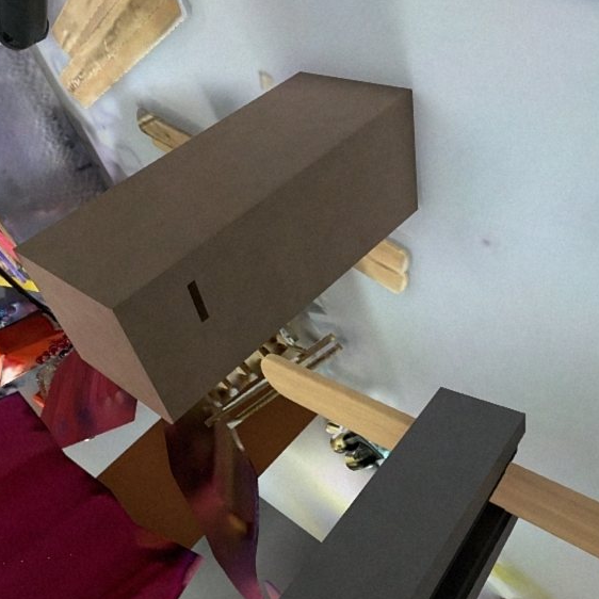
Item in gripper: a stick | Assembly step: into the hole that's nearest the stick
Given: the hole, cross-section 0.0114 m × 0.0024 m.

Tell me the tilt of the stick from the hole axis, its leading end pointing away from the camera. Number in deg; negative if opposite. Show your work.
If it were straight, the stick would be seen about 53° from end-on
It's seen about 48° from end-on
Its back end leans 53 - 48 = 5° nearer to the camera, so its leading end points further from the camera
Final answer: 5
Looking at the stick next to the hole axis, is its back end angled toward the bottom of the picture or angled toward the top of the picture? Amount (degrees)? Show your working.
Leading end at (264, 368)
50 mm back along its center line: (480, 473)
If it were straight, that would be at (479, 490)
The difference has a component of 15.3 px toward the top of the picture
At about 6.31 px/mm, that's 15.3 / 6.31 = 2.4 mm
Its back end leans asin(2.4 / 50) = 3° that way, so its leading end points toward the bottom of the picture
Final answer: up, 3 degrees
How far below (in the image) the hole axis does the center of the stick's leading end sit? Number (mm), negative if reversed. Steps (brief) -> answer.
Leading end at (264, 368), hole at (198, 302)
Gap along the axis ≈ 26.1 mm
Pushed straight in, it lands at (186, 324)
Its miss has a component of 25.3 px toward the bottom of the picture
Scale that way ≈ 4.31 px/mm
Offset = 25.3 / 4.31 = 5.9 mm
Final answer: 5.9
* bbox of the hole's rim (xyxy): [186, 279, 209, 323]
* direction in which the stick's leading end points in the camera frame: [-0.71, -0.33, 0.62]
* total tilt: 5 degrees
